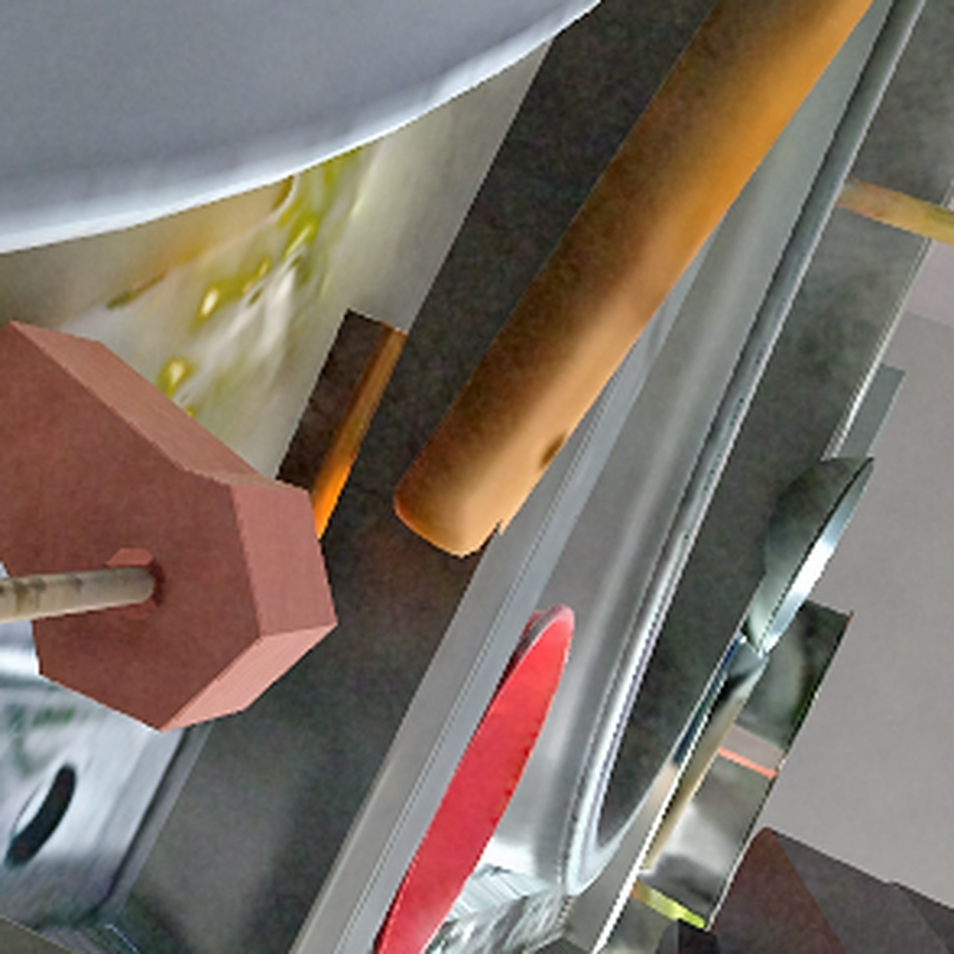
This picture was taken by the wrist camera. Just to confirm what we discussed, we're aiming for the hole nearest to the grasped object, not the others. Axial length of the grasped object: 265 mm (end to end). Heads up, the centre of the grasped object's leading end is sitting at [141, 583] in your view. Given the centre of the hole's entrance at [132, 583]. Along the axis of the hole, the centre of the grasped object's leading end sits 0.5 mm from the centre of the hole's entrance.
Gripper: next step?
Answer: It's lined up and straight, so slide it straight in.
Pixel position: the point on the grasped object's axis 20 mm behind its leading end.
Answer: [69, 592]
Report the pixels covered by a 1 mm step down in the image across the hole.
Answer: 7.5
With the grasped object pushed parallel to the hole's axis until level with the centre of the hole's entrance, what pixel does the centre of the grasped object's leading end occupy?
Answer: [143, 583]
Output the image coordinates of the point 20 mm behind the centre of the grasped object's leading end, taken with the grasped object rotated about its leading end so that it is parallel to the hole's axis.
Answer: [72, 589]
